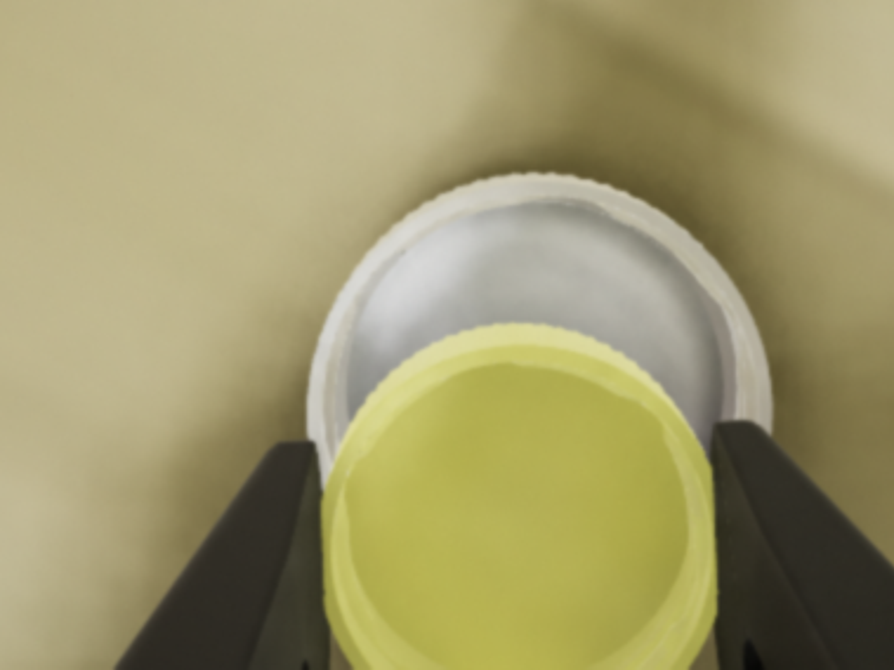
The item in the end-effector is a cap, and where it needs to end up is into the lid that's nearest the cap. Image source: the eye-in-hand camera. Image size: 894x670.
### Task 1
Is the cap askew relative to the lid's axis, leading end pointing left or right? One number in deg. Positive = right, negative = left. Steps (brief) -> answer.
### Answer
Leading end at (517, 506)
10 mm back along its center line: (521, 547)
If it were straight, that would be at (522, 547)
The difference has a component of 0.7 px left
At about 13.8 px/mm, that's 0.7 / 13.8 = 0.1 mm
Its rear end leans asin(0.1 / 10) = 1° that way, so its leading end points right
Answer: 1

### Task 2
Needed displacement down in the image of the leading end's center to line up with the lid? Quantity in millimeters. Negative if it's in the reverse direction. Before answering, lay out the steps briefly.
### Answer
Leading end at (517, 506), lid at (540, 414)
Gap along the axis ≈ 9.6 mm
Pushed straight in, it lands at (514, 472)
Its miss has a component of 57.5 px down in the image
Scale that way ≈ 11.62 px/mm
Offset = 57.5 / 11.62 = 4.9 mm
Answer: -4.9
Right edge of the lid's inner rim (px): (761, 413)
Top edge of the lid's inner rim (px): (540, 193)
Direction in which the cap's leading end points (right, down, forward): [-0.01, -0.03, 1.00]
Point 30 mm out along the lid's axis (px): (562, 525)
